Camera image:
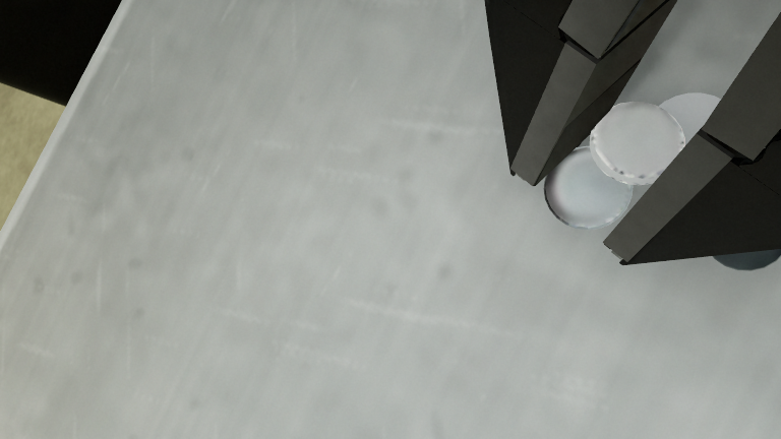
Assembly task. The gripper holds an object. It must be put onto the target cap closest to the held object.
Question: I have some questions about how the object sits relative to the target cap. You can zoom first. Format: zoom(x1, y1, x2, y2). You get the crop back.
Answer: zoom(421, 0, 781, 360)
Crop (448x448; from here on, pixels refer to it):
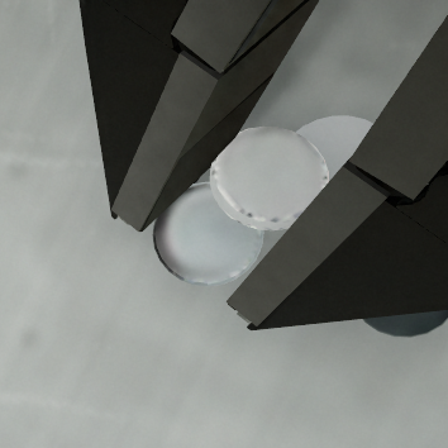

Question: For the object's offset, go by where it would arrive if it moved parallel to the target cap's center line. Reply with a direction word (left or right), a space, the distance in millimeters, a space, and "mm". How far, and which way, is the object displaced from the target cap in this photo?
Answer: right 10.2 mm

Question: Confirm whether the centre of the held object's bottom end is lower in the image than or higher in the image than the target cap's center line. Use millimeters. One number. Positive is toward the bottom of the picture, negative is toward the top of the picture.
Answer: -8.1

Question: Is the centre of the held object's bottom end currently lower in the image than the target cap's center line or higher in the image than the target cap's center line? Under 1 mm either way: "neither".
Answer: Higher

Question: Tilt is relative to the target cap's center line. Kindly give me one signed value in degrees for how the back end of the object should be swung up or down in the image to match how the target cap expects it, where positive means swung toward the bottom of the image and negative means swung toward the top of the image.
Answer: +12.7°

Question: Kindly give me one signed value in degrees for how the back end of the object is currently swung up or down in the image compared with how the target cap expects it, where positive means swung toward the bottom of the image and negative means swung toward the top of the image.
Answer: -12.7°

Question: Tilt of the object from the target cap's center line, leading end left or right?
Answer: Left

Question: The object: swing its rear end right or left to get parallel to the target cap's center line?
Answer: Left

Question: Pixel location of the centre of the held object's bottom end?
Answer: (266, 180)

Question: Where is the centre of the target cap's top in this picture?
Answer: (207, 232)

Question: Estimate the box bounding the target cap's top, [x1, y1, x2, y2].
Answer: [152, 181, 264, 285]

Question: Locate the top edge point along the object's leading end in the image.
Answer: (260, 131)

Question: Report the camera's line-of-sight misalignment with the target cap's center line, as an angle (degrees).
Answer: 9.8

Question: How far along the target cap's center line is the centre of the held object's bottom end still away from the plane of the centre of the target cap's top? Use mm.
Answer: Hard to tell from nearly end-on: roughly 0 to 6 mm. A look from the side would settle it.

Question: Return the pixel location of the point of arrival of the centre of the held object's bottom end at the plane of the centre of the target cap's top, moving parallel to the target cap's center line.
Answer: (264, 184)
